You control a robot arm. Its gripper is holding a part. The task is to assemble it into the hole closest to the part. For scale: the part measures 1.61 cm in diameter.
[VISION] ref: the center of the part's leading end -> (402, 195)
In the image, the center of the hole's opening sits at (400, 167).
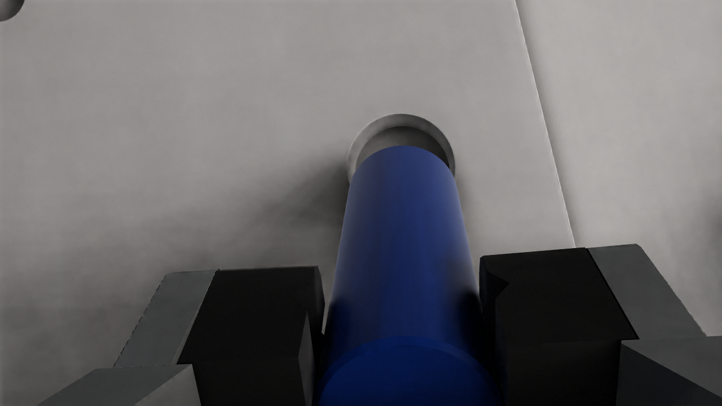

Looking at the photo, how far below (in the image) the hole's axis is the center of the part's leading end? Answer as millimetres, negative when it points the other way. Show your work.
Leading end at (402, 195), hole at (400, 167)
Gap along the axis ≈ 6.3 mm
Pushed straight in, it lands at (403, 197)
Its miss has a component of 30.3 px down in the image
Scale that way ≈ 6.33 px/mm
Offset = 30.3 / 6.33 = 4.8 mm
Final answer: 4.8
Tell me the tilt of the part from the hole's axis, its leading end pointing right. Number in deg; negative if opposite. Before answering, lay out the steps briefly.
Leading end at (402, 195)
30 mm back along its center line: (404, 301)
If it were straight, that would be at (398, 185)
The difference has a component of 6.0 px right
At about 9.32 px/mm, that's 6.0 / 9.32 = 0.6 mm
Its tail end leans asin(0.6 / 30) = 1° that way, so its leading end points left
Final answer: -1
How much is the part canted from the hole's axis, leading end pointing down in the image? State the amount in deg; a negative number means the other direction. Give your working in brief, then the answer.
Leading end at (402, 195)
30 mm back along its center line: (404, 301)
If it were straight, that would be at (398, 185)
The difference has a component of 117.2 px down in the image
At about 9.31 px/mm, that's 117.2 / 9.31 = 12.6 mm
Its tail end leans asin(12.6 / 30) = 25° that way, so its leading end points up in the image
Final answer: -25
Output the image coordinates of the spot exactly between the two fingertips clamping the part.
(402, 311)
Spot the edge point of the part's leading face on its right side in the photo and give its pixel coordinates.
(457, 195)
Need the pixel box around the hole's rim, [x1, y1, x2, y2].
[347, 114, 454, 220]
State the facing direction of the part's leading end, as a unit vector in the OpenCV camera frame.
[0.05, -0.39, 0.92]
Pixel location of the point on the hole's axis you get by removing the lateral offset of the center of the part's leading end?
(399, 163)
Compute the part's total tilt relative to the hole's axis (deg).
25 degrees
